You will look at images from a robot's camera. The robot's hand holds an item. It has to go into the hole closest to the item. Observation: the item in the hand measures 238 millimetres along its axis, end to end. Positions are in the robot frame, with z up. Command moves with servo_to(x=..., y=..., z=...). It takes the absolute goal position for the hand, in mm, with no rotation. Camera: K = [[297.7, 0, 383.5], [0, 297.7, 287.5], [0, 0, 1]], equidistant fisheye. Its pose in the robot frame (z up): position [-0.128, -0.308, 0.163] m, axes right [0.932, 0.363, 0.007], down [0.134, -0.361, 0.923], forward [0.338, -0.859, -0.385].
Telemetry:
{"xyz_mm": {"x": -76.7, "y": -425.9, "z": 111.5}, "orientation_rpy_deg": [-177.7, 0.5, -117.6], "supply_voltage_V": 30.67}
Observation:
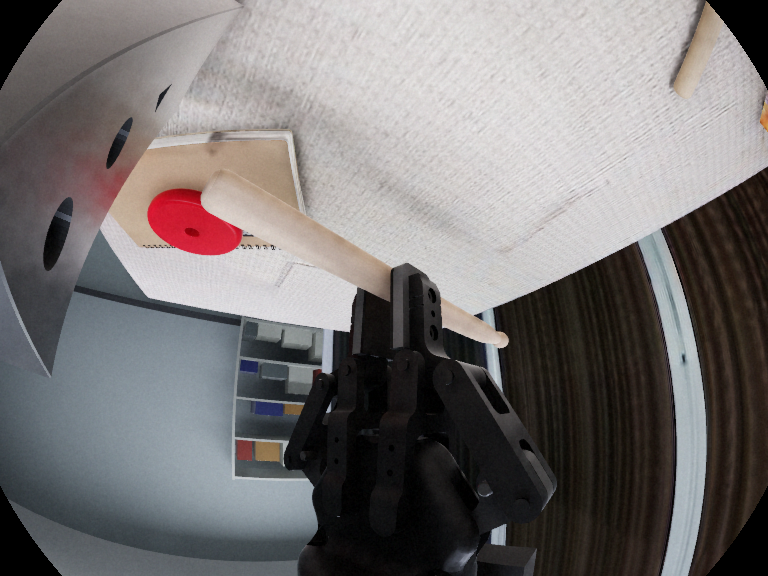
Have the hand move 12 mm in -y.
servo_to(x=-76.7, y=-437.9, z=111.5)
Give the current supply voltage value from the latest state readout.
30.67 V
